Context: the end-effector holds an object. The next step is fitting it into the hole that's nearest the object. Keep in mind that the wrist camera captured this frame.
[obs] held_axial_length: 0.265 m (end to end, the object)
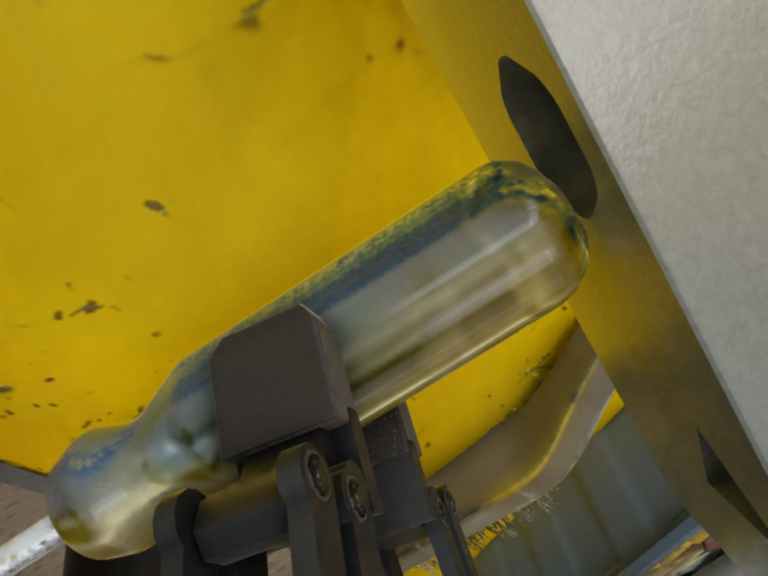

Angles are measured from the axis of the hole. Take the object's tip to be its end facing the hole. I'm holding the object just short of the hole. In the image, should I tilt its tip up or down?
Down
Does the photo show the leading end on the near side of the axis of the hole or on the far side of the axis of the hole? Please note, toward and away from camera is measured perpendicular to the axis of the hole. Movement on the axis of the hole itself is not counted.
Far side
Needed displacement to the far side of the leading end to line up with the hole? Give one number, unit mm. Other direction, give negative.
-6.1
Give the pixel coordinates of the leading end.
(563,209)
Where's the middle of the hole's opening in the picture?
(544,140)
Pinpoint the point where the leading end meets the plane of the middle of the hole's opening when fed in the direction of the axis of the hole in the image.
(571,204)
